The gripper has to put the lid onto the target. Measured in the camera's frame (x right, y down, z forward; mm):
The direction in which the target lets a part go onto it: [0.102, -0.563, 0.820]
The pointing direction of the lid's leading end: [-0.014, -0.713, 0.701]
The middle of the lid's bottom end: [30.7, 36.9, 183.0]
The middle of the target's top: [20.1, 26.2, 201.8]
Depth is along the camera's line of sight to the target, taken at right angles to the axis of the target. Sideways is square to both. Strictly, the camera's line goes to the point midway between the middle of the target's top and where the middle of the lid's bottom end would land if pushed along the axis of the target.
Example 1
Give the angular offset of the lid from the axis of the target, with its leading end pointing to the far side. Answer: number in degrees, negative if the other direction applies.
-11.6
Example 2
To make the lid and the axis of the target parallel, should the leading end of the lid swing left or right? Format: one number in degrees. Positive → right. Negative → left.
5.7
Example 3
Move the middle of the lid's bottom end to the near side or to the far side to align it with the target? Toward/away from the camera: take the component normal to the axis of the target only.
far side
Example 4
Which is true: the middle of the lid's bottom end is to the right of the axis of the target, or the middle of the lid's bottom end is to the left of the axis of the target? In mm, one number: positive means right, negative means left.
12.9
